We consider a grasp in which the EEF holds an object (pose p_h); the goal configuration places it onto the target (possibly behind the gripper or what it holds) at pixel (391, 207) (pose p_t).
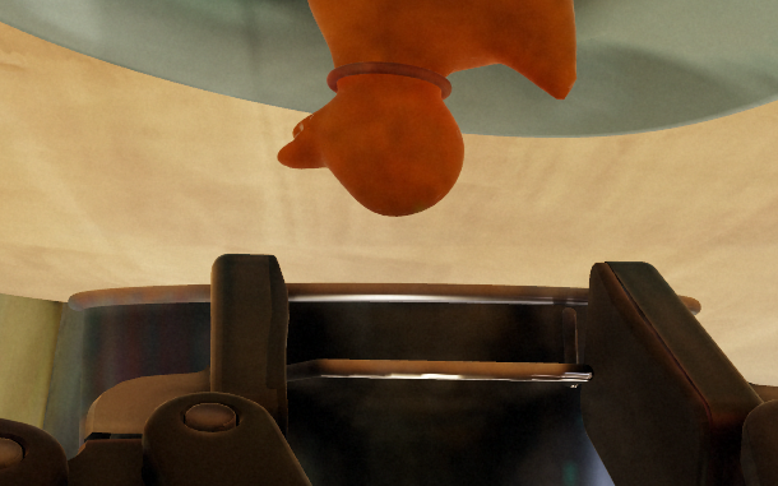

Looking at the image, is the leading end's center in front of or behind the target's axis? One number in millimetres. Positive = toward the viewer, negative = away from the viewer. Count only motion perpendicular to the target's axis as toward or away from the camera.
15.6
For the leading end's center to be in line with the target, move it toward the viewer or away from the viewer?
away
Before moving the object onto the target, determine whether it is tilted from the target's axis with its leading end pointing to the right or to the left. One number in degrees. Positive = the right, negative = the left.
-6
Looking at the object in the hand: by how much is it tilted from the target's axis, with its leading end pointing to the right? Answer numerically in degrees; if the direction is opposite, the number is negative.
-6
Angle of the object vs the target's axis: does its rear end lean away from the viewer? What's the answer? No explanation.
yes
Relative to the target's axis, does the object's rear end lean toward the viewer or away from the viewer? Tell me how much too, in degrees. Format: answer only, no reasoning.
6° away
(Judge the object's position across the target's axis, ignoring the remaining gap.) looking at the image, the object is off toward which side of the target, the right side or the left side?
the left side
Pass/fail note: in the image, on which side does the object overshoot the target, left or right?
Left
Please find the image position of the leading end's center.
(375, 298)
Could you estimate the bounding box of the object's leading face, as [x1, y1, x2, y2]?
[68, 279, 698, 311]
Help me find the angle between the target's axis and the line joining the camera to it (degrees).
78
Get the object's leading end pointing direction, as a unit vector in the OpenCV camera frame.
[0.01, -0.96, 0.28]
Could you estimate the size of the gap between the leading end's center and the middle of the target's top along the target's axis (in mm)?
18.0
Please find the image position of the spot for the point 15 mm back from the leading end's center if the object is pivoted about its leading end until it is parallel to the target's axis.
(367, 398)
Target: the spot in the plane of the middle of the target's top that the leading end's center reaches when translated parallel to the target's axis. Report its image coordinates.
(385, 186)
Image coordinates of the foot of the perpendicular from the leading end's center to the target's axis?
(382, 313)
